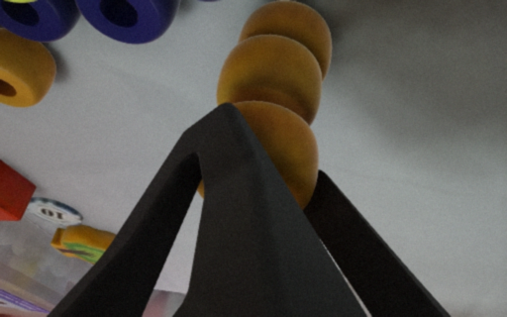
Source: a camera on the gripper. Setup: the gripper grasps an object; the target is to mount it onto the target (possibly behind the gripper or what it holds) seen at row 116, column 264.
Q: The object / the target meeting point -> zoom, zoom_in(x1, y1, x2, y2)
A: zoom_in(160, 0, 360, 200)
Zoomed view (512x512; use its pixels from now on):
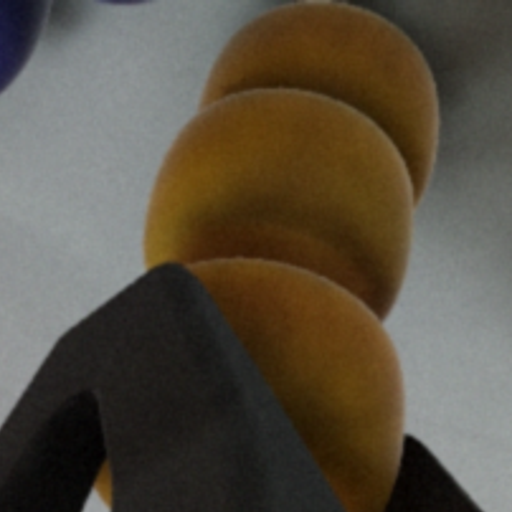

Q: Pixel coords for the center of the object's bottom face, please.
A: [262, 341]

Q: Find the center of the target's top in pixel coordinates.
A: [265, 298]

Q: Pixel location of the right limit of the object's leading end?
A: [394, 369]

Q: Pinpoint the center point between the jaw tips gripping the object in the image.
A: [248, 394]

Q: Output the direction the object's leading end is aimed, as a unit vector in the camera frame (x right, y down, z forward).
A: [0.18, -0.80, 0.57]

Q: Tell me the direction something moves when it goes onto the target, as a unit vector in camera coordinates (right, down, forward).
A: [0.17, -0.84, 0.52]

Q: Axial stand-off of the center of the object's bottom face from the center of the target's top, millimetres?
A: 9.2 mm

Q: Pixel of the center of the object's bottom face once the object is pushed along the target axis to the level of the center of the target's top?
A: [277, 267]

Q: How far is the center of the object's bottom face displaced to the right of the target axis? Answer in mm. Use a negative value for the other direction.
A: +0.6

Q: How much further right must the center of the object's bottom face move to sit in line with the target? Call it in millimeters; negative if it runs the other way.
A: -0.6

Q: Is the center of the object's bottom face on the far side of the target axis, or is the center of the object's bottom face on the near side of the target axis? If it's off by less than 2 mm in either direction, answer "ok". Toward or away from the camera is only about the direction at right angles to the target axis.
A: Near side

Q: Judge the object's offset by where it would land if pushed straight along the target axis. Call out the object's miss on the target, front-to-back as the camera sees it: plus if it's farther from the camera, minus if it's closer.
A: -5.4 mm

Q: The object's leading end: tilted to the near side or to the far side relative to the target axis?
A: Far side

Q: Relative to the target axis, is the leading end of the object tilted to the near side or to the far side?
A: Far side
